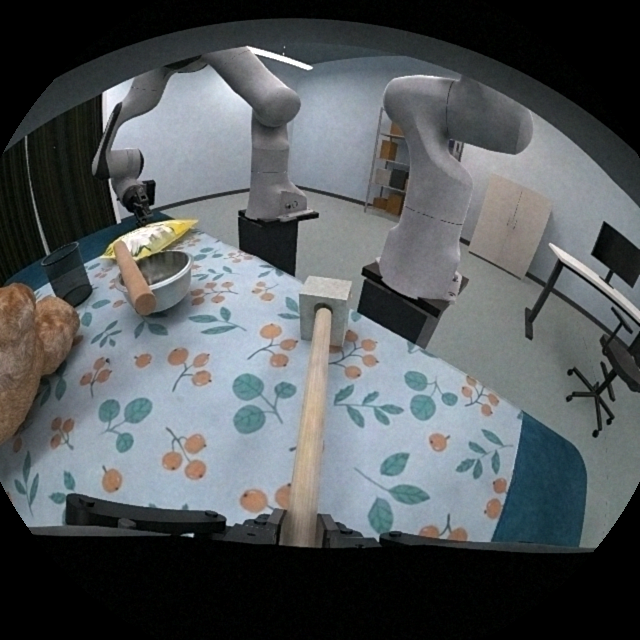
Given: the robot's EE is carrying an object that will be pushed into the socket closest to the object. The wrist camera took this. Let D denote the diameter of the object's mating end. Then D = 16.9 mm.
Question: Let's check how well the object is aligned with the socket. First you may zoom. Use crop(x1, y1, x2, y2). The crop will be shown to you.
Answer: crop(270, 280, 370, 380)
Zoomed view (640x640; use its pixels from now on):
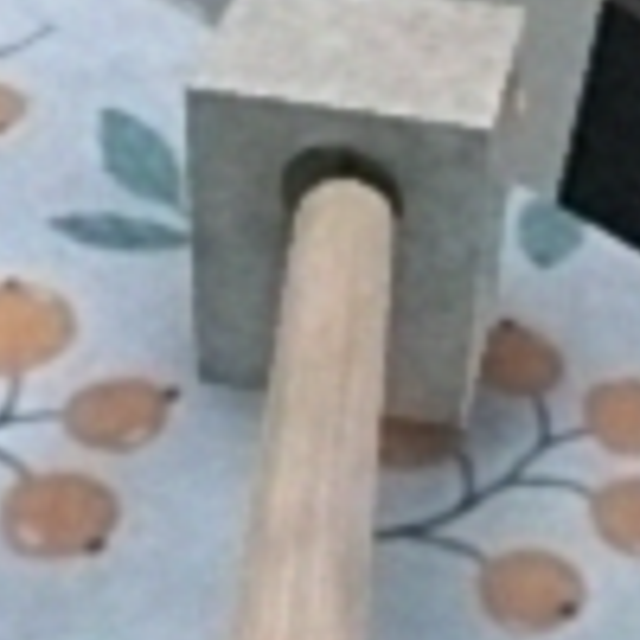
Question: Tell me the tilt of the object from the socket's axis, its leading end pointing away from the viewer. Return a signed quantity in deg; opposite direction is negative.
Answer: 6
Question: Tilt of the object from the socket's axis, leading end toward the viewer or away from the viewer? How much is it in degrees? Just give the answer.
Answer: Away, 6°
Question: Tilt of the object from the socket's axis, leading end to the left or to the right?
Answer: Left
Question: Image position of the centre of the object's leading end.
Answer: (344, 219)
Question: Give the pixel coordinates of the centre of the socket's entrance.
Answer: (340, 197)
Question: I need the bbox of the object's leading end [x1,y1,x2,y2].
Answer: [296, 178, 393, 260]
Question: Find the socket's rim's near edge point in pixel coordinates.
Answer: (358, 149)
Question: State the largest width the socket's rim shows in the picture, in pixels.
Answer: 125 px
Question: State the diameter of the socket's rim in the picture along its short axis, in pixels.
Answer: 99 px
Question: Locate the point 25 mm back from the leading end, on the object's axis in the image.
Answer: (335, 304)
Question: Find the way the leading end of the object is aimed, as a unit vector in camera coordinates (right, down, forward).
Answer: [0.07, -0.56, 0.82]
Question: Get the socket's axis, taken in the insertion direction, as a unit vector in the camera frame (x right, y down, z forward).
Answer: [0.24, -0.59, 0.77]
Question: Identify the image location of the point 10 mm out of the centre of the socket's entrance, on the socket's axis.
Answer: (326, 230)
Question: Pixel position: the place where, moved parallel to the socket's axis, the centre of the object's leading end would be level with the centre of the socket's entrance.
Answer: (351, 201)
